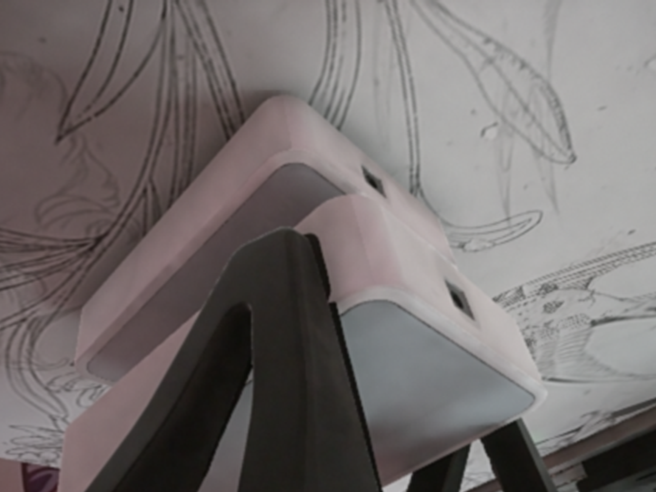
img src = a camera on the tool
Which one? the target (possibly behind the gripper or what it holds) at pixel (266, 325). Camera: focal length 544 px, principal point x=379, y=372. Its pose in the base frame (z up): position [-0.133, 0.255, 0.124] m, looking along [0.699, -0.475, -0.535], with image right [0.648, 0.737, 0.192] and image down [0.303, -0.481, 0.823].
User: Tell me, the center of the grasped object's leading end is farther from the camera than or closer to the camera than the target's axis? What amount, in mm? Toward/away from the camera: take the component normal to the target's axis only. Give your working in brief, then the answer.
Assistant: Leading end at x=292, y=378, target at x=266, y=325
Gap along the axis ≈ 25.5 mm
Pushed straight on, it lands at x=282, y=300
Its miss has a component of 23.6 px closer to the camera
Scale that way ≈ 2.33 px/mm
Offset = 23.6 / 2.33 = 10.1 mm
So: 10.1 mm closer

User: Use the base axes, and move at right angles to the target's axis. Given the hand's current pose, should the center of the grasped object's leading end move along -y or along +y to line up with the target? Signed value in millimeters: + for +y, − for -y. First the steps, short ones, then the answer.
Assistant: Move right ≈ -5.1 mm, along [0.72, 0.69, 0.00]
Move farther from the camera ≈ 10.1 mm, along [0.69, -0.72, 0.00]
y: -5.1 × 0.69 + 10.1 × -0.72 = -10.8 mm
So: -10.8

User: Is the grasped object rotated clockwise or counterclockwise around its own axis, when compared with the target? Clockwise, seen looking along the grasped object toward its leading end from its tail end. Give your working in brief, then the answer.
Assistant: Across its leading end, its midline runs from x=174, y=459 to x=455, y=264
Matched to the target, that would run from x=180, y=460 to x=450, y=261
So it's rolled about 2° clockwise
So: clockwise

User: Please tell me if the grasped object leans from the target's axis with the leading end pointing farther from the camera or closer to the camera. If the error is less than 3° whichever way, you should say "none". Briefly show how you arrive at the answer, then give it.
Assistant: Leading end at x=292, y=378
10 mm back along its center line: x=297, y=412
If it were straight, that would be at x=296, y=412
The difference has a component of 0.1 px farther from the camera
At about 2.09 px/mm, that's 0.1 / 2.09 = 0.0 mm
Its tail end leans asin(0.0 / 10) = 0° that way
So: none

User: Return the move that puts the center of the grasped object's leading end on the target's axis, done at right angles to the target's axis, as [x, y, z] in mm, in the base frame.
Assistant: [3.3, -10.8, 0.0]

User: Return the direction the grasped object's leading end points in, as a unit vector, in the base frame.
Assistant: [-0.02, -0.01, -1.00]

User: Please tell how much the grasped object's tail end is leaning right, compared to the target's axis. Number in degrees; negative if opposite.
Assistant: 1

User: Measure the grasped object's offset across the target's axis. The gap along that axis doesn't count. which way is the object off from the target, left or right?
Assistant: right

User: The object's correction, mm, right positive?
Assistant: -5.1 mm

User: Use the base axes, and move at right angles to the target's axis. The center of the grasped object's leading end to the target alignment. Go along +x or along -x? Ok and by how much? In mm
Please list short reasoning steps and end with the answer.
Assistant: Move right ≈ -5.1 mm, along [0.72, 0.69, 0.00]
Move farther from the camera ≈ 10.1 mm, along [0.69, -0.72, 0.00]
x: -5.1 × 0.72 + 10.1 × 0.69 = 3.3 mm
So: 3.3 mm +x
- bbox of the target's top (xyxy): [61, 133, 471, 428]
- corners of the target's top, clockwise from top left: x=291, y=133, x=471, y=277, x=253, y=428, x=61, y=374
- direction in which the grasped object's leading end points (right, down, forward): [-0.21, -0.82, 0.53]
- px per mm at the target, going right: 3.6
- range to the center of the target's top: 16.0 cm
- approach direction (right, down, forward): [-0.19, -0.82, 0.53]
